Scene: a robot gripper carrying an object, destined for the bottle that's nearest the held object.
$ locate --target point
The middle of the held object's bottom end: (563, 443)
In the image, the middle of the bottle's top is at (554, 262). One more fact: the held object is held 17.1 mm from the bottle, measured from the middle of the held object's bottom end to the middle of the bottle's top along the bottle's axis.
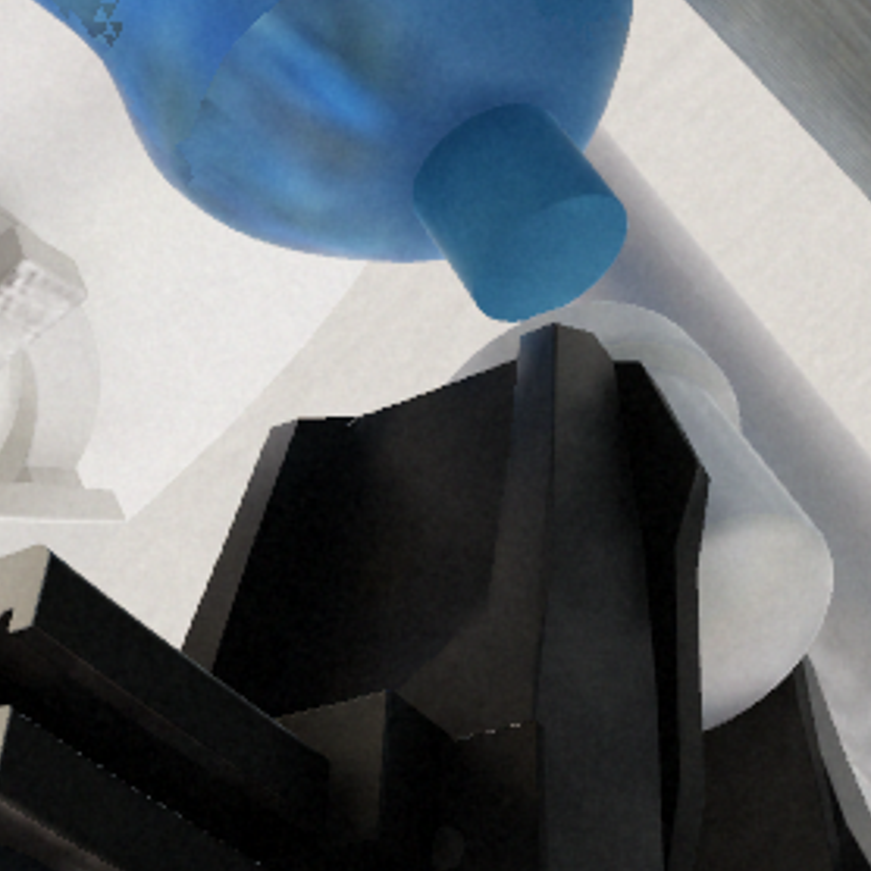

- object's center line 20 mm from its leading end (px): (686, 606)

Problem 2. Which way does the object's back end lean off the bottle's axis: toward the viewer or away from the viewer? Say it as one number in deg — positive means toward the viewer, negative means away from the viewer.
20

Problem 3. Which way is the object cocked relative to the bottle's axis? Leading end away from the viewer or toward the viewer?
away
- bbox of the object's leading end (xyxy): [407, 298, 707, 572]
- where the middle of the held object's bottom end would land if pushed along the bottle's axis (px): (459, 289)

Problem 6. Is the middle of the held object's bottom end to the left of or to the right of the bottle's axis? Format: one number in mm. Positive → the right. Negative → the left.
-8

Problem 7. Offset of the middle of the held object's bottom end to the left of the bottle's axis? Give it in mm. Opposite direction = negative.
8

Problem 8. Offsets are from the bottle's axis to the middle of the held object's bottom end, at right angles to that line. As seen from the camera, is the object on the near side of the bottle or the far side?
near

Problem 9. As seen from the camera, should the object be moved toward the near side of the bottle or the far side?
far
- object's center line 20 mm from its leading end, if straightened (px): (706, 649)
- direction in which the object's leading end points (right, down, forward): [-0.48, -0.46, 0.75]
